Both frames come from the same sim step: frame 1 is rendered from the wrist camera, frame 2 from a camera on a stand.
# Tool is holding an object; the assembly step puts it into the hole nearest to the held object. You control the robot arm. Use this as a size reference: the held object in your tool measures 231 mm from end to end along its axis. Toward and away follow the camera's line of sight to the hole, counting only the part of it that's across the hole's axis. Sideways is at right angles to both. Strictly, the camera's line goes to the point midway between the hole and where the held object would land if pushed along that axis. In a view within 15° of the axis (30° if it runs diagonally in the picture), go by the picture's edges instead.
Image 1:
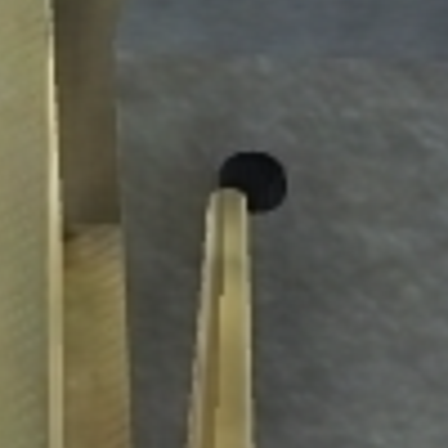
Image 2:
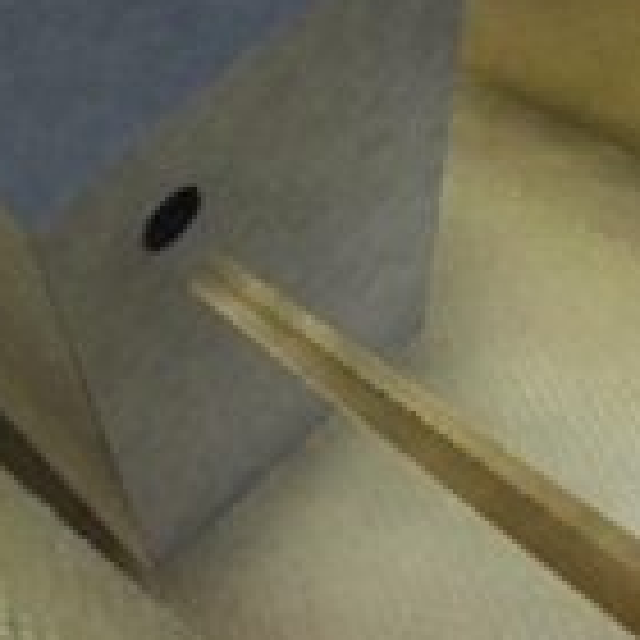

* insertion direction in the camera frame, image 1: [0.03, -0.64, 0.77]
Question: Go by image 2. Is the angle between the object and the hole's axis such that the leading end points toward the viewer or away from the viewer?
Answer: toward
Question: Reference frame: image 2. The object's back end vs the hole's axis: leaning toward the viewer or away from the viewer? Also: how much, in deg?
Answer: 2 deg away
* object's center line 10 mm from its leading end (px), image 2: [336, 367]
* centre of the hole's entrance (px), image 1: [252, 182]
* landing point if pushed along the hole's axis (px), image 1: [232, 177]
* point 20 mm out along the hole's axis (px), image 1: [232, 316]
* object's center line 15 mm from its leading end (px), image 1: [224, 310]
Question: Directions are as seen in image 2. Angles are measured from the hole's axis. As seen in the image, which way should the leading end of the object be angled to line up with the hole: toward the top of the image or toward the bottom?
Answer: top
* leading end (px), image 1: [228, 205]
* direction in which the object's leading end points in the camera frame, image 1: [-0.03, -0.65, 0.76]
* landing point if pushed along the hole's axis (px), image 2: [155, 230]
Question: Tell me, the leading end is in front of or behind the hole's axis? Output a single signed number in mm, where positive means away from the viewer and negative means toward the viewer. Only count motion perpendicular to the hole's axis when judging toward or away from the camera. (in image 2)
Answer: -0.9
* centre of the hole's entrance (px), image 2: [172, 219]
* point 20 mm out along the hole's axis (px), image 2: [430, 425]
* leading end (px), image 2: [203, 269]
